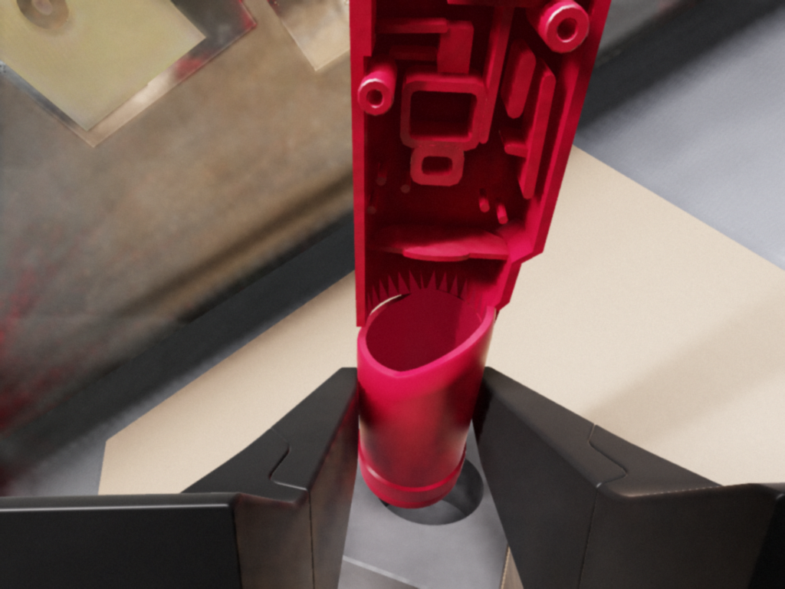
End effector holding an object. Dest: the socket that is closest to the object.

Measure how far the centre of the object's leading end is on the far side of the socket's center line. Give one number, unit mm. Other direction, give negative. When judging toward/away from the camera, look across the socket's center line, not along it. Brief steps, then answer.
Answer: Leading end at [409, 460], socket at [428, 480]
Gap along the axis ≈ 5.1 mm
Pushed straight in, it lands at [408, 475]
Its miss has a component of 3.0 px farther from the camera
Scale that way ≈ 2.72 px/mm
Offset = 3.0 / 2.72 = 1.1 mm
Answer: 1.1
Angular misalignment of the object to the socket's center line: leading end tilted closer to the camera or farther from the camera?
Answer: Farther
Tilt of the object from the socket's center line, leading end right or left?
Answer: Left
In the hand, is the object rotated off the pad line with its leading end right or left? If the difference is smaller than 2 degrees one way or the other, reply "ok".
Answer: ok
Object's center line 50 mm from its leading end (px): [424, 321]
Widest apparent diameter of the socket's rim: 111 px
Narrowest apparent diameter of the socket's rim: 79 px
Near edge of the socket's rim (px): [426, 524]
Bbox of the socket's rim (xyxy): [373, 445, 483, 525]
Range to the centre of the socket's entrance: 13.4 cm
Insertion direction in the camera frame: [-0.03, 0.93, 0.36]
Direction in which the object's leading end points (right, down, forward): [-0.03, 0.76, 0.65]
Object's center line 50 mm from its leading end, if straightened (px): [419, 278]
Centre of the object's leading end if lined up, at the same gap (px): [429, 465]
